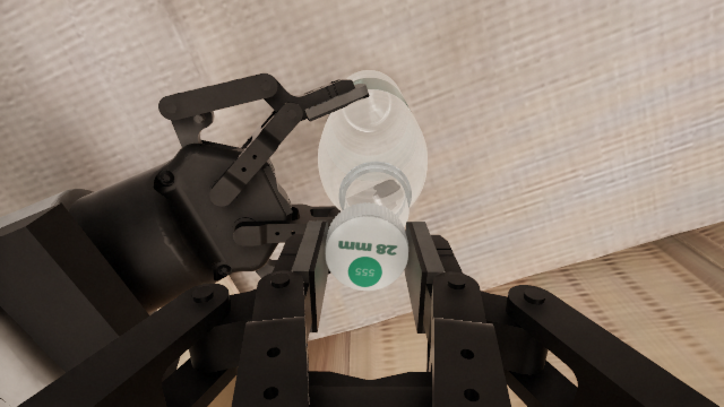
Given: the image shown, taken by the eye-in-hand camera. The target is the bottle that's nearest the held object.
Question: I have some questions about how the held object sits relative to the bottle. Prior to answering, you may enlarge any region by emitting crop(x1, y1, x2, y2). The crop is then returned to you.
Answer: crop(290, 180, 430, 320)
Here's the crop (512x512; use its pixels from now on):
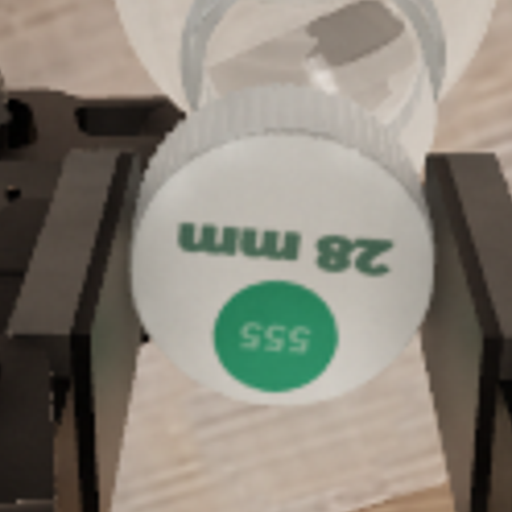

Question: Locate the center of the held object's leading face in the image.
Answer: (281, 219)

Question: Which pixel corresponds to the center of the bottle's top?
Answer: (317, 123)

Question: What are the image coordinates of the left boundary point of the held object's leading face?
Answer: (136, 226)

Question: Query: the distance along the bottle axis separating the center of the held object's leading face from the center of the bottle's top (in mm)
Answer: 7.4

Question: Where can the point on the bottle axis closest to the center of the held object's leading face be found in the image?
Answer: (319, 155)

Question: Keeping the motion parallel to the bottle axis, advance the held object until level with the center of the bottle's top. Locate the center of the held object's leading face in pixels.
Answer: (280, 185)

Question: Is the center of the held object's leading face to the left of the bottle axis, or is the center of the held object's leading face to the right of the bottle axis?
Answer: Left

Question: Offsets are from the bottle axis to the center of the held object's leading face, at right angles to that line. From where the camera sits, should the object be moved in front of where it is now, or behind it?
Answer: in front

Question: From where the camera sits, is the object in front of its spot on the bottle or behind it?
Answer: behind

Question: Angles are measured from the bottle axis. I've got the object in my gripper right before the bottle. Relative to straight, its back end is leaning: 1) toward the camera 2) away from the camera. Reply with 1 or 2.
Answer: 1

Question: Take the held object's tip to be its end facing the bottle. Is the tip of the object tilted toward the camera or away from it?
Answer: away
